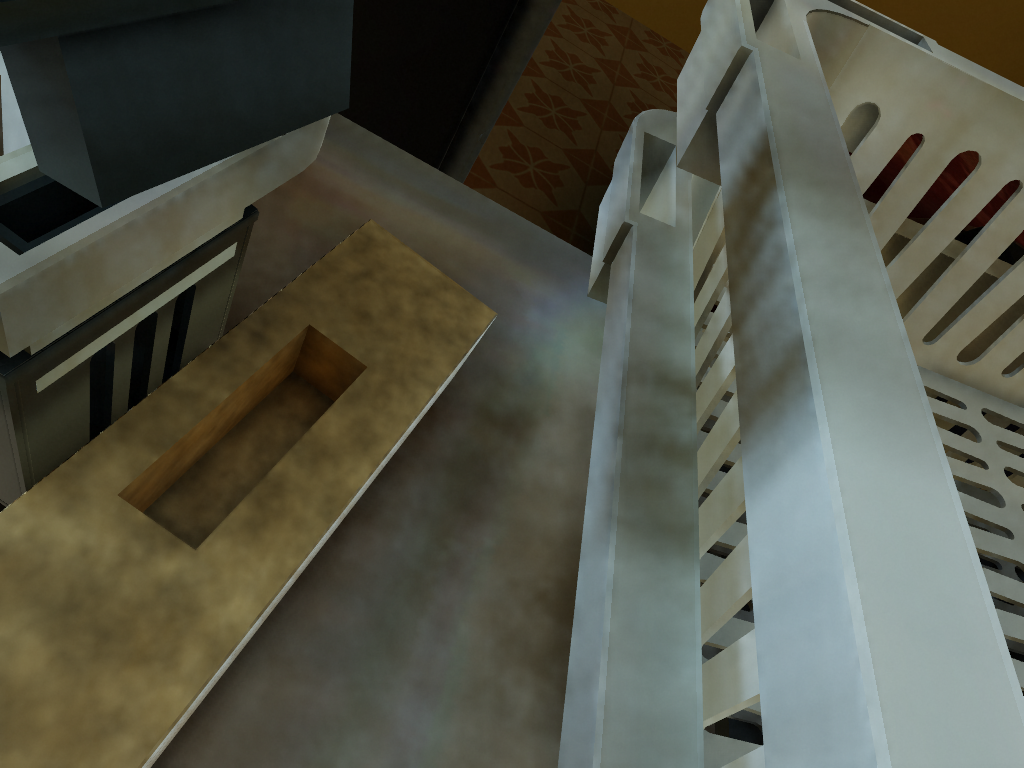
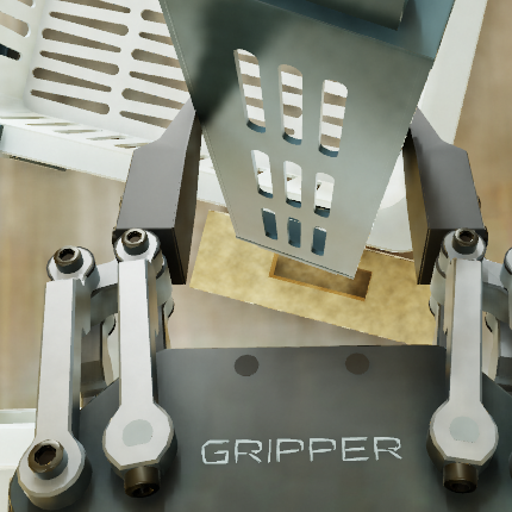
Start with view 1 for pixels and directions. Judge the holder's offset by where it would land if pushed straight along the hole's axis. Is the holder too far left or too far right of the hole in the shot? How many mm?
Left, 14.7 mm

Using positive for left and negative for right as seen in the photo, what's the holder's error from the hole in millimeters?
+14.7 mm

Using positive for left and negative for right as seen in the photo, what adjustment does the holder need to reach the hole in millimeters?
-14.7 mm

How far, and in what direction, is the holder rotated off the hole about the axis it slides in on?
5.0 degrees clockwise

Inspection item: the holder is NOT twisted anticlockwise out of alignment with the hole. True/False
True

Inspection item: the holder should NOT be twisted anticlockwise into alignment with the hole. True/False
False

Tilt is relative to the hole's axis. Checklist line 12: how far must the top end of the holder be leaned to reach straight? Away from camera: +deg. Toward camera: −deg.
-9.7°

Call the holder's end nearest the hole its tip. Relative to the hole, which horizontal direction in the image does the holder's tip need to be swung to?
Left
